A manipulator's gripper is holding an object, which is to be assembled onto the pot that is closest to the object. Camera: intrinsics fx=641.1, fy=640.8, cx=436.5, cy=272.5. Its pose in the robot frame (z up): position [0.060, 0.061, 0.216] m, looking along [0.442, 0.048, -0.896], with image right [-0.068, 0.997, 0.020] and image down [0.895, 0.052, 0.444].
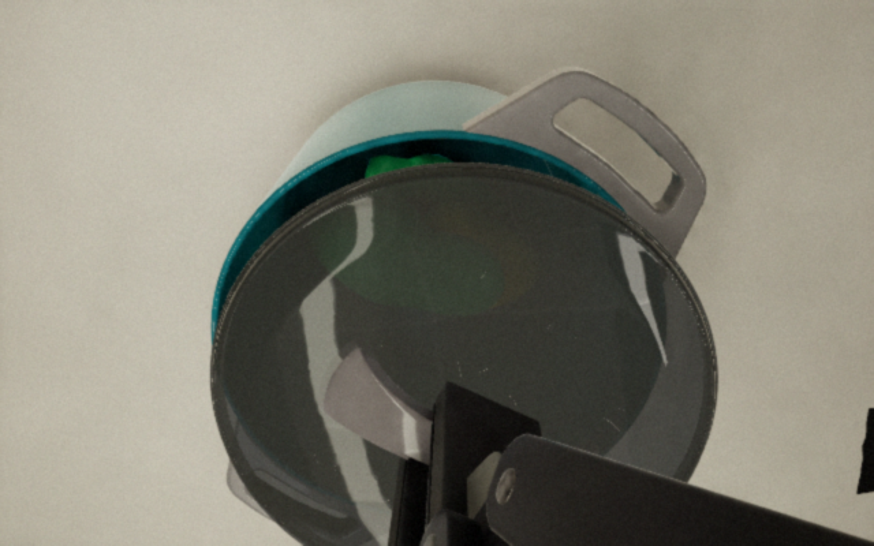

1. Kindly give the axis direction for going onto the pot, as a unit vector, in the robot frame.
[0.00, 0.00, -1.00]
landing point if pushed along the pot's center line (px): [456, 364]
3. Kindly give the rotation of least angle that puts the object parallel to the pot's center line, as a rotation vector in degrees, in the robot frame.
[-4, 3, 0]
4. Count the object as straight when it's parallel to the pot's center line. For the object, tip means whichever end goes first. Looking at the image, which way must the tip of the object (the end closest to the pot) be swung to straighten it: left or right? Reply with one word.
left
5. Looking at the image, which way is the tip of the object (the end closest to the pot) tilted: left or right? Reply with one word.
right
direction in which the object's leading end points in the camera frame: [0.04, -0.40, 0.92]
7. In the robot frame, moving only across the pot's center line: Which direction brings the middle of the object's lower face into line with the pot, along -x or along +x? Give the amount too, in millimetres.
2.1 mm -x
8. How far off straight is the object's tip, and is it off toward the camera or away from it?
3°, away from the camera
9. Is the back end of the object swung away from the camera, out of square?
No
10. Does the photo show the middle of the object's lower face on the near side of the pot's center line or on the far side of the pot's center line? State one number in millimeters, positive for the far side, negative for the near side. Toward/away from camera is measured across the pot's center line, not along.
2.6
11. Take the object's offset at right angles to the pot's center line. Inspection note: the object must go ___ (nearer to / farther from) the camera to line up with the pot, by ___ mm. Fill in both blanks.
Nearer to, 2.6 mm
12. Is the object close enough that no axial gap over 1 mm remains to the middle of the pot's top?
no
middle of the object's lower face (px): [459, 404]
